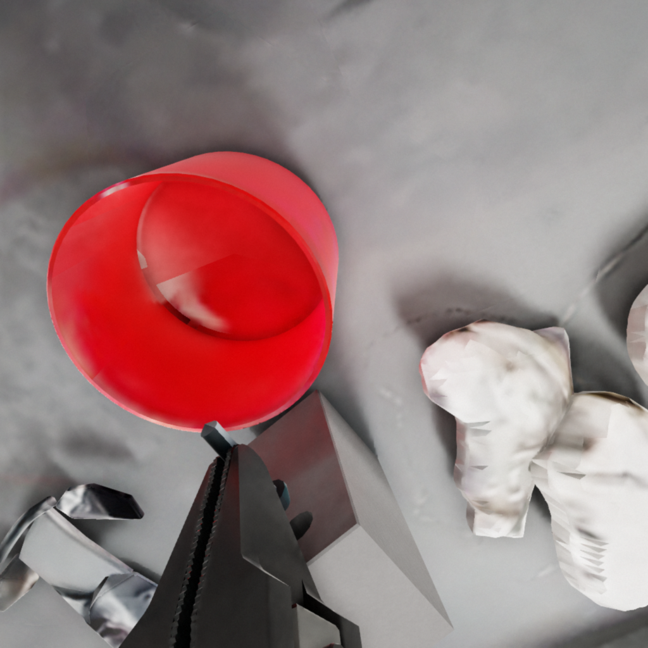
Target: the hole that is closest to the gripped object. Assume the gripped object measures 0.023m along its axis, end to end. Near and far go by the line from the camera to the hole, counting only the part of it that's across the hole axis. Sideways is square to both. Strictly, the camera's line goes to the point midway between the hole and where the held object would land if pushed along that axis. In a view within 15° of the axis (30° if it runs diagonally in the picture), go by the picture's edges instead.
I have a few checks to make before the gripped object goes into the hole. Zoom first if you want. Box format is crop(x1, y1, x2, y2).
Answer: crop(150, 380, 360, 590)
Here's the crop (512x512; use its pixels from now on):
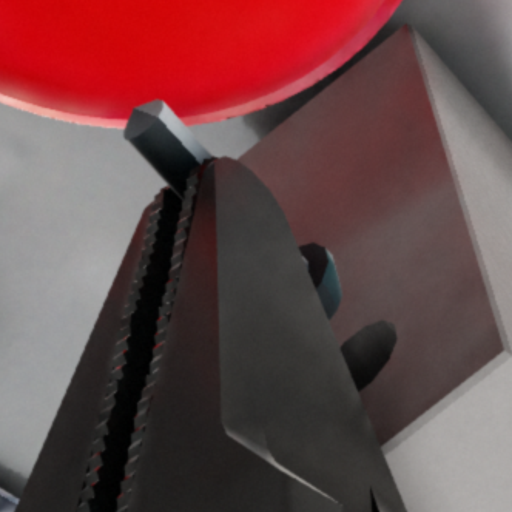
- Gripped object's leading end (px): [319, 312]
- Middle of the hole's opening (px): [357, 361]
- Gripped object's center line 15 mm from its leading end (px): [198, 179]
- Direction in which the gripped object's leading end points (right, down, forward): [0.58, 0.75, 0.31]
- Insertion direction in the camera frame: [0.62, 0.75, 0.23]
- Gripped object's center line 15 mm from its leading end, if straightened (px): [192, 176]
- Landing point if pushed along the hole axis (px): [362, 358]
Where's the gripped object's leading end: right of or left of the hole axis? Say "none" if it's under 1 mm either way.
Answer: none
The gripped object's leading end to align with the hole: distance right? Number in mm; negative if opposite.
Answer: -0.4
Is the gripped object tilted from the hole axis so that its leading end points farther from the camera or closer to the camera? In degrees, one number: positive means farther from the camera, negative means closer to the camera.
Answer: 5
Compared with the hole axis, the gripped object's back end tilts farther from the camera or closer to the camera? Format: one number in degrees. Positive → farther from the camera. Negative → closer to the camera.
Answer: -5
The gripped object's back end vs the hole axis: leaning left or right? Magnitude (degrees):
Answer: 1 degree right
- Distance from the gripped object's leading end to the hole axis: 0.5 mm
